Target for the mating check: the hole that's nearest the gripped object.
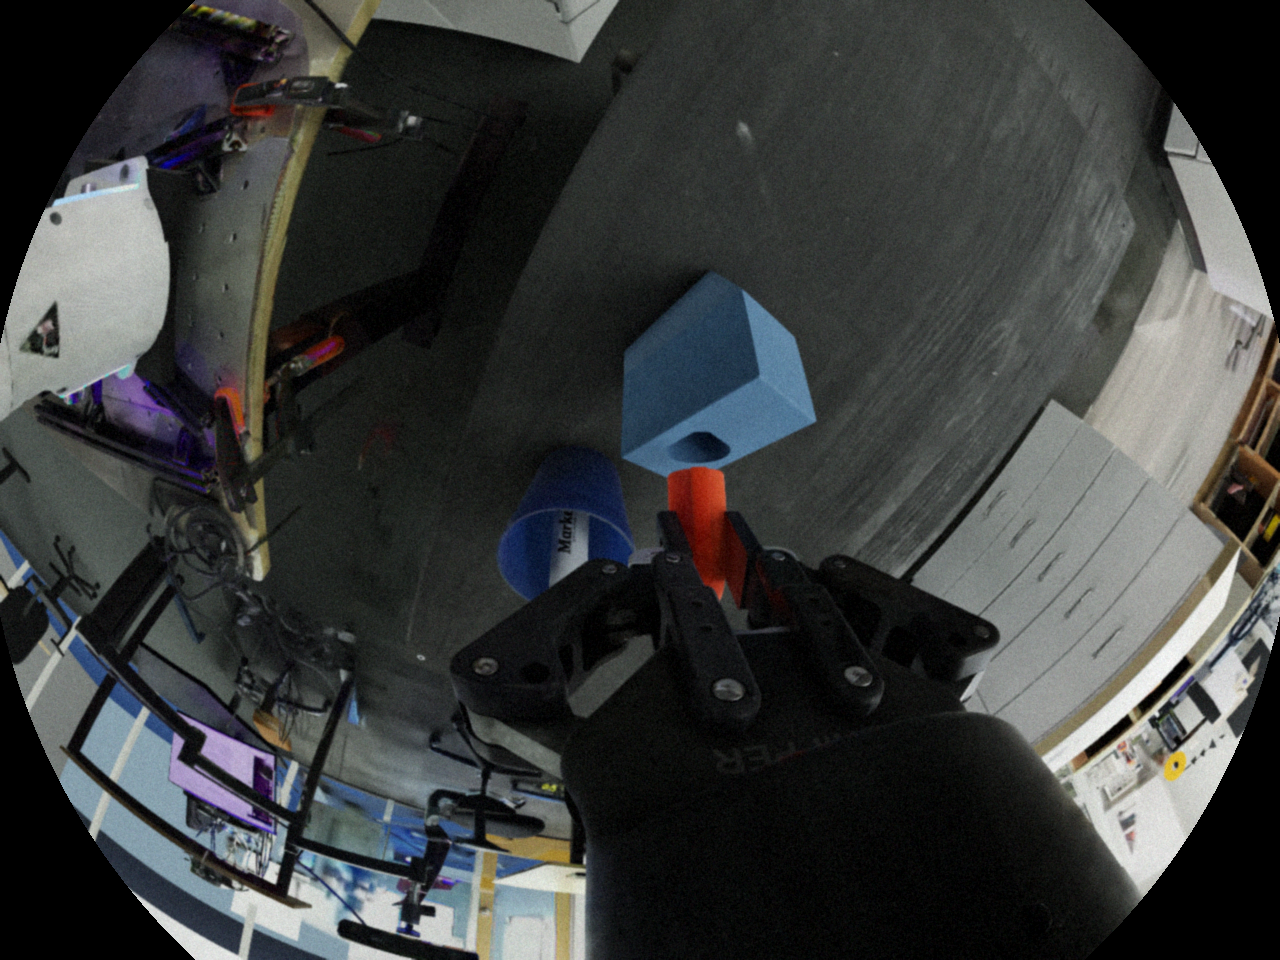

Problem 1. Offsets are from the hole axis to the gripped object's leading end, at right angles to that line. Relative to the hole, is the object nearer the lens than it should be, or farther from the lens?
Nearer

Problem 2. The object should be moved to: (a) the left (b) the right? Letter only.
b

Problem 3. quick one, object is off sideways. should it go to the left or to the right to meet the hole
to the right

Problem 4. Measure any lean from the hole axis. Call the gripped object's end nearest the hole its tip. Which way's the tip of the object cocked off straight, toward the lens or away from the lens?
Toward
